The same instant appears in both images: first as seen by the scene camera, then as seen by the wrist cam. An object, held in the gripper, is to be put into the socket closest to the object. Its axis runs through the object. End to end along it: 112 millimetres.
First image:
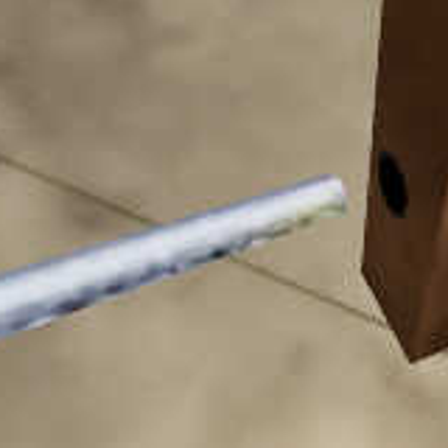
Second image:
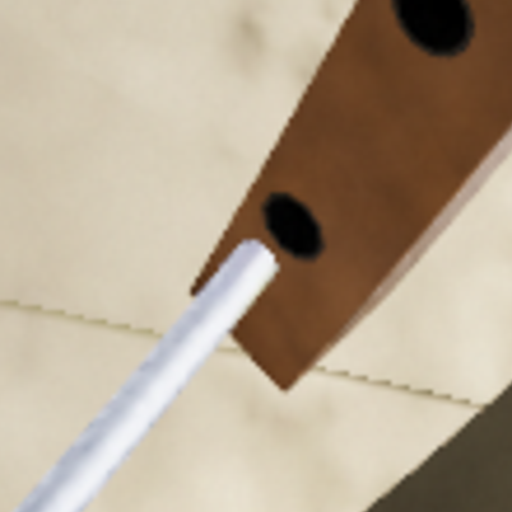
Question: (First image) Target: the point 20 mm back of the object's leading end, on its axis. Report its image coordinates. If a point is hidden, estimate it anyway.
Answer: [189, 243]

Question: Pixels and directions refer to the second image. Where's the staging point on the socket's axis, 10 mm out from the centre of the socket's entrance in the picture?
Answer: [247, 265]

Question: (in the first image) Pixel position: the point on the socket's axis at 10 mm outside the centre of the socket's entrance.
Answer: [328, 200]

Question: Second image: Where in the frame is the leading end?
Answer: [258, 257]

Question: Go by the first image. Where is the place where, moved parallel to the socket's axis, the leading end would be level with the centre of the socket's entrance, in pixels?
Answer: [393, 179]

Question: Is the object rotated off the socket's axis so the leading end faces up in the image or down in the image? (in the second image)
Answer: Up

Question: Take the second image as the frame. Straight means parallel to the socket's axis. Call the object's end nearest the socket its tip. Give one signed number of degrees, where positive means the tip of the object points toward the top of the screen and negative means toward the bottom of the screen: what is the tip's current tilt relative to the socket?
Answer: 9

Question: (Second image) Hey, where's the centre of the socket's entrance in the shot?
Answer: [292, 227]

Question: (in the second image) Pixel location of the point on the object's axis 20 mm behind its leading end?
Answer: [179, 356]

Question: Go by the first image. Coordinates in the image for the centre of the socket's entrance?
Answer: [391, 185]

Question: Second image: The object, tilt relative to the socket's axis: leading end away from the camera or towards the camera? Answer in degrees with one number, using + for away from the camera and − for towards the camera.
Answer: 5

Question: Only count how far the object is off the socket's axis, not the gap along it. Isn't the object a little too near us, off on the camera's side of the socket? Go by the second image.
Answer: Yes

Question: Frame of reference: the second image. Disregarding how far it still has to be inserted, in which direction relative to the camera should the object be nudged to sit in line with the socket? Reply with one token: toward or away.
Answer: away

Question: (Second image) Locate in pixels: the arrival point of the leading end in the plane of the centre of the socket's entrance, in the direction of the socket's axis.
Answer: [298, 223]

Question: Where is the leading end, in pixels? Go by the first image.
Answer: [337, 193]
